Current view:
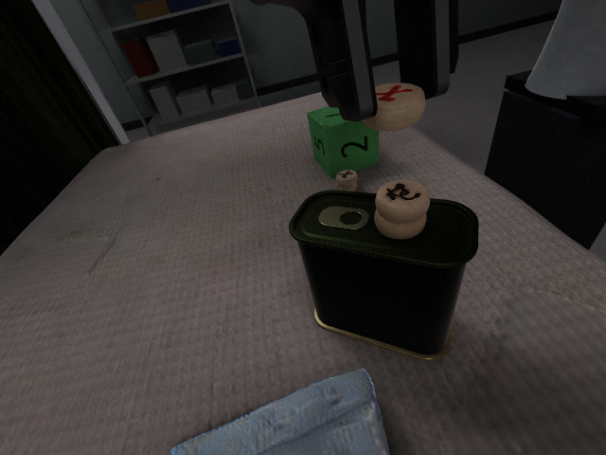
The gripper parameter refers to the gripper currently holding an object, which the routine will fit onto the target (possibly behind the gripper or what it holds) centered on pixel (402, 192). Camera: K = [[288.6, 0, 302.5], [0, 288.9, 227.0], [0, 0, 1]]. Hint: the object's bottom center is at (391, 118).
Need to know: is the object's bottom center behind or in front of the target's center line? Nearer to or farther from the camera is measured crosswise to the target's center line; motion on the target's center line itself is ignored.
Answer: Behind
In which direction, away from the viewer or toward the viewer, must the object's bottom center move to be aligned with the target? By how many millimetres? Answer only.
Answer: Toward, 3.8 mm
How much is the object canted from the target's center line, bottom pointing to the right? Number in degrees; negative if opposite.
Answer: -1.9
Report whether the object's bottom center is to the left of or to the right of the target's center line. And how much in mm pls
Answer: Left, 5.3 mm
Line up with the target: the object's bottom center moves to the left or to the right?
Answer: Right
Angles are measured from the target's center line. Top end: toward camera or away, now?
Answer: toward
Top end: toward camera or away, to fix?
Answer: away
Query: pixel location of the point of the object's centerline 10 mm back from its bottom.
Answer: (392, 93)
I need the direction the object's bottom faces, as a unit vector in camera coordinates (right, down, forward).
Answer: [0.17, 0.71, 0.68]
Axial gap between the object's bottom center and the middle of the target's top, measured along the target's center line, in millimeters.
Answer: 33.9 mm
